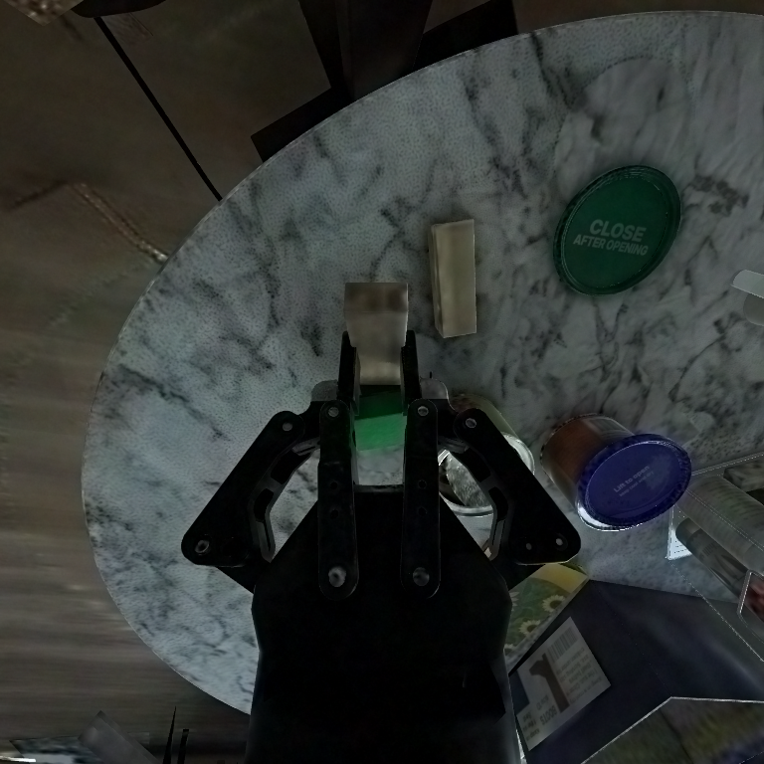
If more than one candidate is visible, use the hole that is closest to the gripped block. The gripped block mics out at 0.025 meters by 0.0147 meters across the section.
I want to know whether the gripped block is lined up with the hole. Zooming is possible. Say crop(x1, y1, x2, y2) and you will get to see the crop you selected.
crop(270, 250, 470, 450)
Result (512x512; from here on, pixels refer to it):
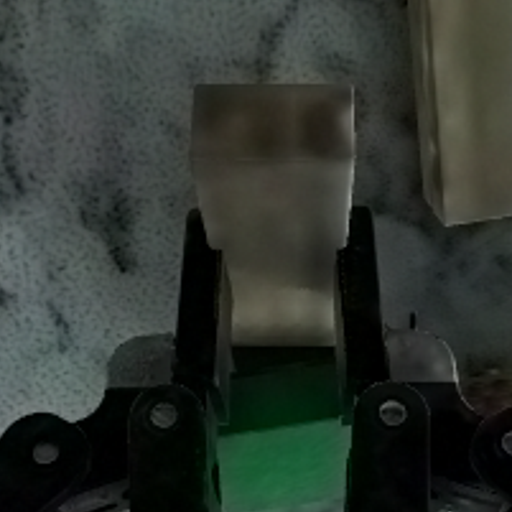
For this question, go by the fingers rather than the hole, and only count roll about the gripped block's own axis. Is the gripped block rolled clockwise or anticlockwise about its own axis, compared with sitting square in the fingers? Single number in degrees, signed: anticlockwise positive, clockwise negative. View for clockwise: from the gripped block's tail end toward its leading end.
-1
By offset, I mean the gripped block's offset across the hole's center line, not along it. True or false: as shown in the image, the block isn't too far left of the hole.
True
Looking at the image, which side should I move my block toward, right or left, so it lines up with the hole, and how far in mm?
Left, 2.4 mm
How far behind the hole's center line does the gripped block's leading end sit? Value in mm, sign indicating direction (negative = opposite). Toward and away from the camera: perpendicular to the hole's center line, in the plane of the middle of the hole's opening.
2.6
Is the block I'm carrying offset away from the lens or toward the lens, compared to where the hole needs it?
It's offset away from the lens.
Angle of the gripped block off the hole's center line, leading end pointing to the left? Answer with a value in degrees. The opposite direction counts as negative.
3
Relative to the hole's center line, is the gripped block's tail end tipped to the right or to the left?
Right
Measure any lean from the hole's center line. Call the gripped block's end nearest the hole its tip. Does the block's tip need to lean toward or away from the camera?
It needs to lean toward the camera.
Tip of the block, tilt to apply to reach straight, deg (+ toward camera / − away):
9°
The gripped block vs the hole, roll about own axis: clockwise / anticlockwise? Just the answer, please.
Clockwise
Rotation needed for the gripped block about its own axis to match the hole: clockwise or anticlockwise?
Anticlockwise
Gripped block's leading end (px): (284, 318)
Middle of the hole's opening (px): (277, 333)
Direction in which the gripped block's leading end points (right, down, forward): [0.02, 0.38, 0.93]
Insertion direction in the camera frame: [0.09, 0.50, 0.86]
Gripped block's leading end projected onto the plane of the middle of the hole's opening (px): (285, 322)
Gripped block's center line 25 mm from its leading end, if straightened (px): (273, 257)
